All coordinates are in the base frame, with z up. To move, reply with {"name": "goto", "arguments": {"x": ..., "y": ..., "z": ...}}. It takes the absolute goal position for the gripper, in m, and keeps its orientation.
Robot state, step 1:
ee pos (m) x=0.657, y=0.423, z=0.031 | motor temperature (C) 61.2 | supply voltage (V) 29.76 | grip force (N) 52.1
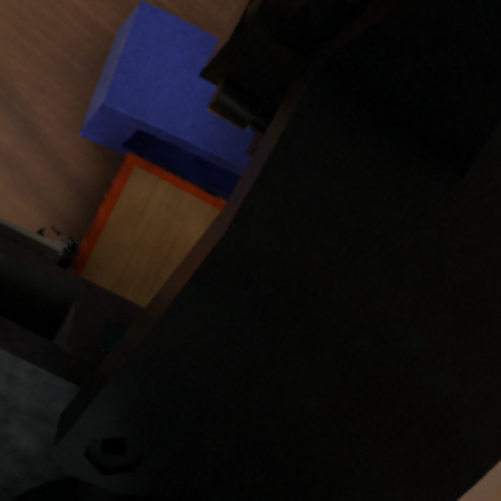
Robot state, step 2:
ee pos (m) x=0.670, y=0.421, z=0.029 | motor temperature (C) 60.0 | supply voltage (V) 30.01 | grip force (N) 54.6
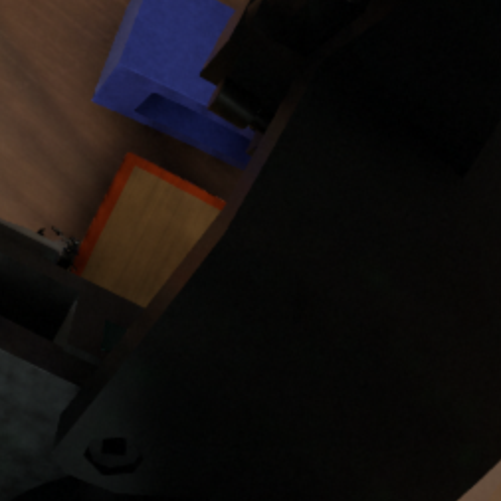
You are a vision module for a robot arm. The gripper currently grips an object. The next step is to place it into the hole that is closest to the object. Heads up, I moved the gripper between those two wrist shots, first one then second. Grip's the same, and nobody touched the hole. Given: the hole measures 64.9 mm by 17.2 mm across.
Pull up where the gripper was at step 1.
x=0.657, y=0.423, z=0.031
